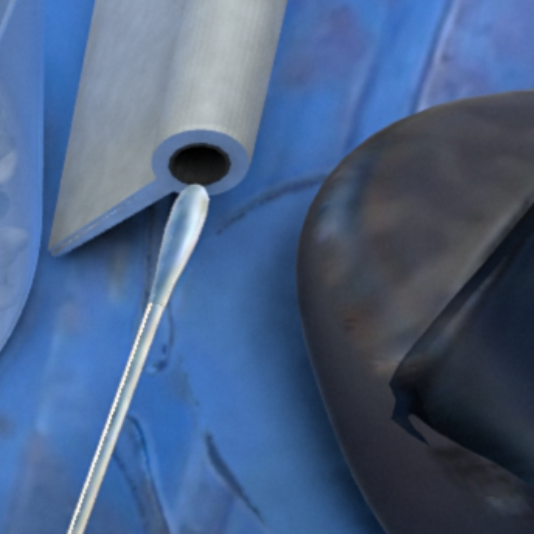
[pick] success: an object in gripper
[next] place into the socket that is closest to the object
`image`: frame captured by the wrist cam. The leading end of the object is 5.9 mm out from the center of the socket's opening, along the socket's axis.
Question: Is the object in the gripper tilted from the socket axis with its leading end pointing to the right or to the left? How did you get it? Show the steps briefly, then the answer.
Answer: Leading end at (197, 188)
30 mm back along its center line: (116, 418)
If it were straight, that would be at (146, 425)
The difference has a component of 30.8 px to the left
At about 7.51 px/mm, that's 30.8 / 7.51 = 4.1 mm
Its back end leans asin(4.1 / 30) = 8° that way, so its leading end points to the right
Final answer: Right

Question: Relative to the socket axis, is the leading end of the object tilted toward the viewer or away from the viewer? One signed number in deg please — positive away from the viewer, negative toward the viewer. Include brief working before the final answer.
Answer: If it were straight, the object would be seen about 58° from end-on
It's seen about 59° from end-on
Its back end leans 59 - 58 = 1° away from the viewer, so its leading end points toward the viewer
Final answer: -1

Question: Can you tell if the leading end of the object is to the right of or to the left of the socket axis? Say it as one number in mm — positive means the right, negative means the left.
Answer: 0.5

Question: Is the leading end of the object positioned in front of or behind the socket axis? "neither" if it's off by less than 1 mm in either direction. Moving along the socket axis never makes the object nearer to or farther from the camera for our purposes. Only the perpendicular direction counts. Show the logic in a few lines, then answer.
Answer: Leading end at (197, 188), socket at (199, 165)
Gap along the axis ≈ 5.9 mm
Pushed straight in, it lands at (208, 139)
Its miss has a component of 27.0 px toward the viewer
Scale that way ≈ 5.59 px/mm
Offset = 27.0 / 5.59 = 4.8 mm
Final answer: In front
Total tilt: 8°
